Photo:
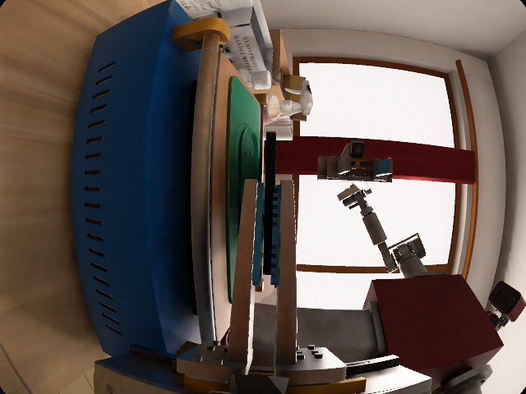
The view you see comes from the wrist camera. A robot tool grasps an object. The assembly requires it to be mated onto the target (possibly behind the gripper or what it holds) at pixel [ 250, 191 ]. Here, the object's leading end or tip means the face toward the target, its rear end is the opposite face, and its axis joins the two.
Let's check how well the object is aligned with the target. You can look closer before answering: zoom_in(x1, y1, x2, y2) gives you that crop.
zoom_in(110, 10, 390, 290)
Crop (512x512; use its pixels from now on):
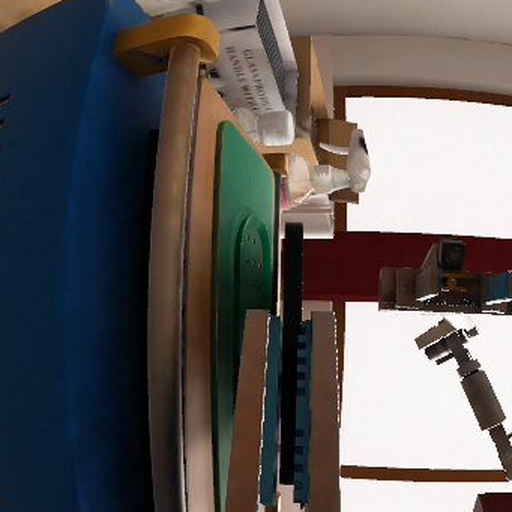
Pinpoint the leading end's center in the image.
[289, 332]
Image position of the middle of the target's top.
[256, 331]
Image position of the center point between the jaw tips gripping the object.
[290, 333]
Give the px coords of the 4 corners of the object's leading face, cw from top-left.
[284, 217], [293, 263], [291, 375], [278, 493]
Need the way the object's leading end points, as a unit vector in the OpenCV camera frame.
[-1.00, -0.03, 0.05]
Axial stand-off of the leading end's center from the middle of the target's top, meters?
0.0144 m
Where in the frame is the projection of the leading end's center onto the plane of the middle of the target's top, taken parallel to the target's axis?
[258, 331]
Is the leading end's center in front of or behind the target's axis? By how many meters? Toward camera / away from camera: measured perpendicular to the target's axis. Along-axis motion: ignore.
Can't tell exactly from this view: probably between 0.0040 m in front and 0.0070 m behind. A closer look or another angle would help.
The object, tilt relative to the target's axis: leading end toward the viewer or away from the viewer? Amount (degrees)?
9.2 degrees toward
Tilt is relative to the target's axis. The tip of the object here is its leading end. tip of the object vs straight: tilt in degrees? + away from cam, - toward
-9.2°
